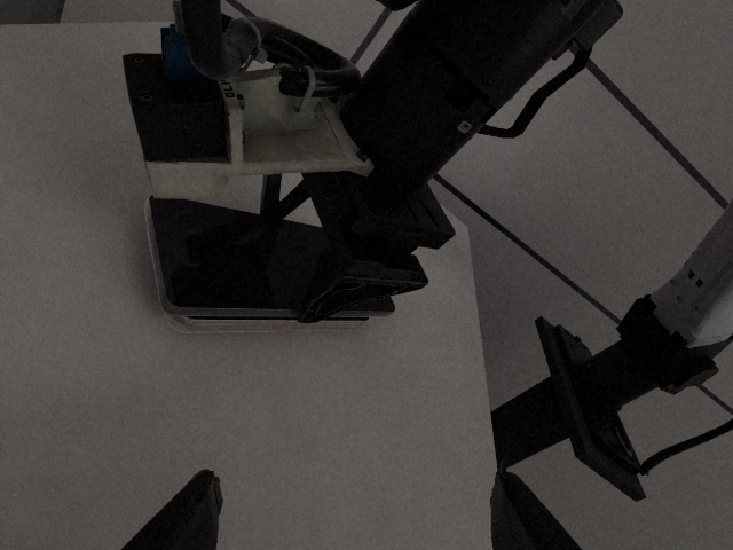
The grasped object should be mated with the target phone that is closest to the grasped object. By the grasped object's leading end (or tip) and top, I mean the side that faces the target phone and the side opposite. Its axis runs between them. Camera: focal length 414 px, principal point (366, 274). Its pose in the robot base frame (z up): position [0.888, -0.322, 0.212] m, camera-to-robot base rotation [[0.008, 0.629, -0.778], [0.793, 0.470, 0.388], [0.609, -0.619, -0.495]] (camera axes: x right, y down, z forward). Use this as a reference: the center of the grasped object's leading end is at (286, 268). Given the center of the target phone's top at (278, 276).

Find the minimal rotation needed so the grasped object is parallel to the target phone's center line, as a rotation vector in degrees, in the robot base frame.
[1, -4, 0]
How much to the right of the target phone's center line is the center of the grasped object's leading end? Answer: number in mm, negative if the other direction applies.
0.7
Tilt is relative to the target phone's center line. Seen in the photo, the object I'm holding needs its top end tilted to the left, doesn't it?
Yes
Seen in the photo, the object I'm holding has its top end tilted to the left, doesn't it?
No
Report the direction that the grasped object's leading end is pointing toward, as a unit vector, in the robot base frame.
[-0.07, -0.01, -1.00]
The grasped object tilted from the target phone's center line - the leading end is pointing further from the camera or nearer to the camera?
further
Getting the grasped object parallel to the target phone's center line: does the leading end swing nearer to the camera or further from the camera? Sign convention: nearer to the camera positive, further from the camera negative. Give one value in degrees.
3.6
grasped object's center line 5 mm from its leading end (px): (289, 264)
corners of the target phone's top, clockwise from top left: (153, 216), (338, 249), (374, 321), (177, 320)
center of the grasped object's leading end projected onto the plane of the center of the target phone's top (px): (279, 276)
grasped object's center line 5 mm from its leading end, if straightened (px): (289, 264)
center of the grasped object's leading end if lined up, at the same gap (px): (285, 268)
